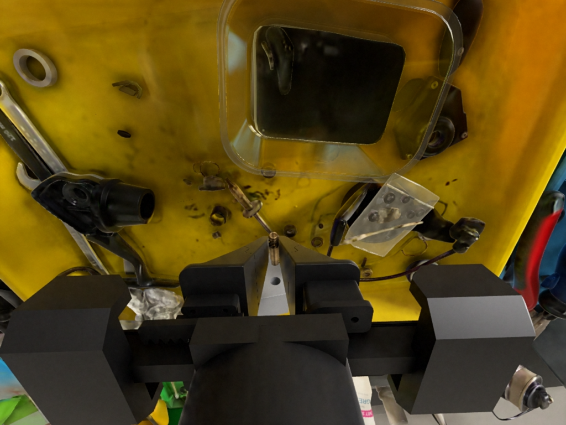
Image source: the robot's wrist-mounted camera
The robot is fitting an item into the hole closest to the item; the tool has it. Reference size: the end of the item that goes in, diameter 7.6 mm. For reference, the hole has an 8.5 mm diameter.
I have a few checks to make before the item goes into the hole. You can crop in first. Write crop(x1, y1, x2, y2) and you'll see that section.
crop(220, 210, 320, 310)
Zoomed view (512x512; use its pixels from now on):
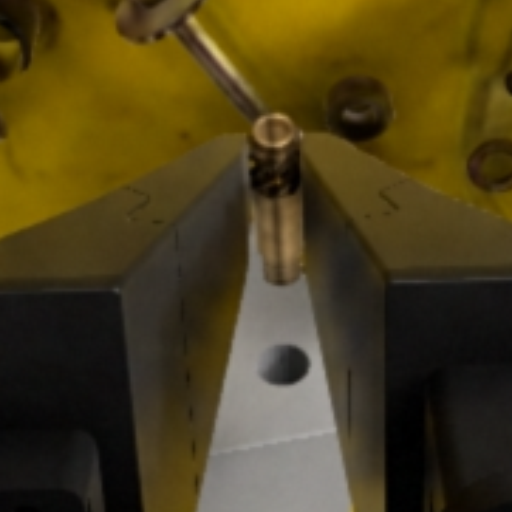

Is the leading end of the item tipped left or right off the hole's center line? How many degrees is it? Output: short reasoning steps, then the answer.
Leading end at (281, 268)
30 mm back along its center line: (274, 143)
If it were straight, that would be at (278, 114)
The difference has a component of 4.6 px left
At about 7.04 px/mm, that's 4.6 / 7.04 = 0.7 mm
Its tail end leans asin(0.7 / 30) = 1° that way, so its leading end points right
Answer: Right, 1°

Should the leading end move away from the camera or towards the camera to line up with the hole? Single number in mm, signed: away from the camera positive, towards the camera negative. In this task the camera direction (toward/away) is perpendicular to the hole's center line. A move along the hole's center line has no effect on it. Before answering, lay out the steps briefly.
Leading end at (281, 268), hole at (283, 364)
Gap along the axis ≈ 12.9 mm
Pushed straight in, it lands at (282, 326)
Its miss has a component of 37.9 px away from the camera
Scale that way ≈ 4.74 px/mm
Offset = 37.9 / 4.74 = 8.0 mm
Answer: -8.0

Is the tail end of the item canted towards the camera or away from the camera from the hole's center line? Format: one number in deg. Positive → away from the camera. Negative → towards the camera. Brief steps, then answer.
Leading end at (281, 268)
30 mm back along its center line: (274, 143)
If it were straight, that would be at (278, 114)
The difference has a component of 25.9 px towards the camera
At about 4.28 px/mm, that's 25.9 / 4.28 = 6.1 mm
Its tail end leans asin(6.1 / 30) = 12° that way, so its leading end points away from the camera
Answer: -12
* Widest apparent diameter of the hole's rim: 55 px
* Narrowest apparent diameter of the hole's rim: 42 px
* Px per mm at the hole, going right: 6.4
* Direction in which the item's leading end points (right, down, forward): [0.01, 0.72, 0.69]
